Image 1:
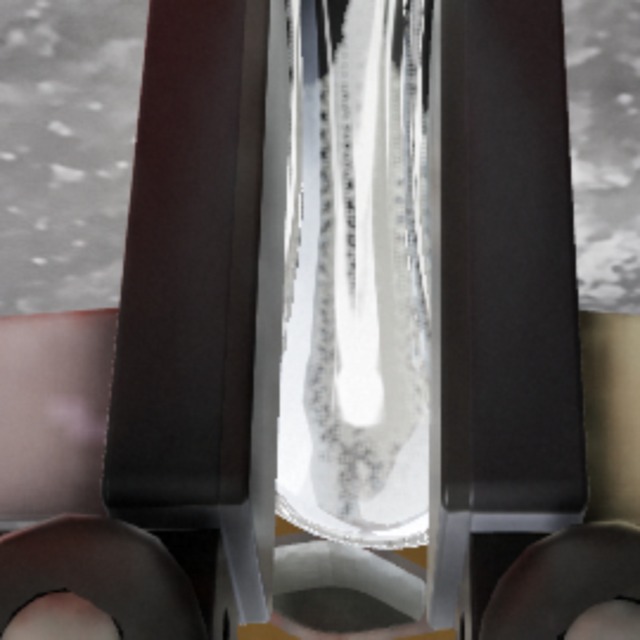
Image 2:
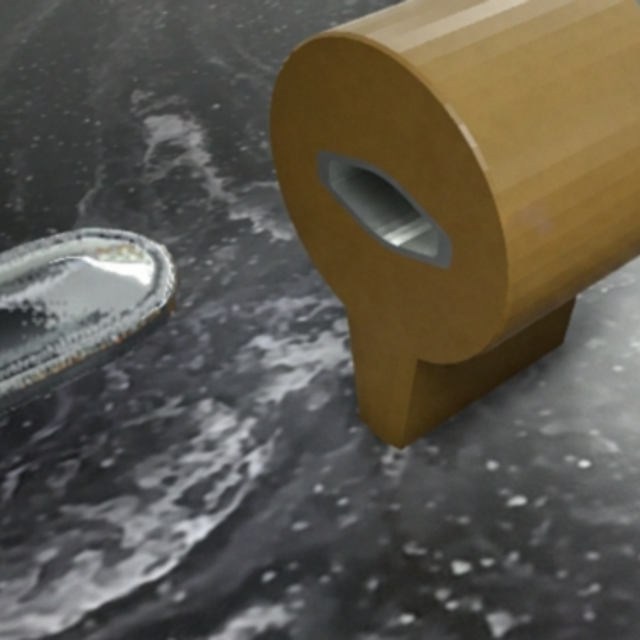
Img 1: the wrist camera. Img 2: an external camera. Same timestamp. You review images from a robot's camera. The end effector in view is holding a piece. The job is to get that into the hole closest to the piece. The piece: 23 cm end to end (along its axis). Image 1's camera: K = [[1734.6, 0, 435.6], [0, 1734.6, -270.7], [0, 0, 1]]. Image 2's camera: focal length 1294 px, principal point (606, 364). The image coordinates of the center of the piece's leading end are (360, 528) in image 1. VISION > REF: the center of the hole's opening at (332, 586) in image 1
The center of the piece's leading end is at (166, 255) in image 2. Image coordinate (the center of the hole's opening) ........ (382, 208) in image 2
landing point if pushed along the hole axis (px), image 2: (356, 167)
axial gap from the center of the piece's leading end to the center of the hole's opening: 29.2 mm
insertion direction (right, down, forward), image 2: [0.64, -0.45, 0.62]
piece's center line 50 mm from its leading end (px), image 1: (353, 278)
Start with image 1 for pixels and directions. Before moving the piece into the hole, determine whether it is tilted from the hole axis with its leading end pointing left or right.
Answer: left
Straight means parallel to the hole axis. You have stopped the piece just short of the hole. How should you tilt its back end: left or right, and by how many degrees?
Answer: Left, 2°
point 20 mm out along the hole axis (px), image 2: (259, 269)
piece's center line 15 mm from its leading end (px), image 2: (48, 308)
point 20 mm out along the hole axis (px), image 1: (322, 517)
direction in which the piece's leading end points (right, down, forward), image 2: [0.67, -0.44, 0.60]
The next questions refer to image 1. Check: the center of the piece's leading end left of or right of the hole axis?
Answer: right
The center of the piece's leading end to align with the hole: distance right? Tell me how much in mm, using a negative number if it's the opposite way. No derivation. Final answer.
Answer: -3.5
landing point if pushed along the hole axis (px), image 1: (370, 629)
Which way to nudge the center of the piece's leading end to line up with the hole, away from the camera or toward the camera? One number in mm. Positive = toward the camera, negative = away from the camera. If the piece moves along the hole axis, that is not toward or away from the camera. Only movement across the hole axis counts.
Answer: -5.1
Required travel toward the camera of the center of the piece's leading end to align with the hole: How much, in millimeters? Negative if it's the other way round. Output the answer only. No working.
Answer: -5.1
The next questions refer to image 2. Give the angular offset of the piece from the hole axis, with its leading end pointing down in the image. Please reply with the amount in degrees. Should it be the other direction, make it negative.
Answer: 1
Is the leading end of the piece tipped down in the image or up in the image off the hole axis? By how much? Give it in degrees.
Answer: down, 1 deg
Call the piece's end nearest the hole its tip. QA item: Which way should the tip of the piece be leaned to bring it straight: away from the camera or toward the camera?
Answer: The tip should be leaned 2° away from the camera.
